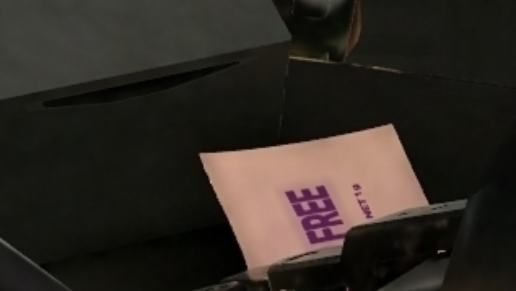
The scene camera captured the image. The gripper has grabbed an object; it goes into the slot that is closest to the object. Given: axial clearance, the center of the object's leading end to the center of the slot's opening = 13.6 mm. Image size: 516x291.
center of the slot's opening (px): (140, 88)
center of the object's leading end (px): (295, 140)
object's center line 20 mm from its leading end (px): (331, 222)
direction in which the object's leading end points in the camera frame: [-0.29, -0.69, 0.66]
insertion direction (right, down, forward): [-0.36, -0.67, 0.65]
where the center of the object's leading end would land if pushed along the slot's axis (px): (267, 89)
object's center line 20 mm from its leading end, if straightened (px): (339, 219)
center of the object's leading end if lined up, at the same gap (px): (168, 141)

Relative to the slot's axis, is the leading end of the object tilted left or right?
right

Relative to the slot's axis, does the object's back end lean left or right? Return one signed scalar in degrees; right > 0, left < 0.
-4.2

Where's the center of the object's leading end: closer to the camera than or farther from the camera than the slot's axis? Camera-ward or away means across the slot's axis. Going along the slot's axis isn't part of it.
farther

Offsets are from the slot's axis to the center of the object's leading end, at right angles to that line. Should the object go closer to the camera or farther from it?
Closer
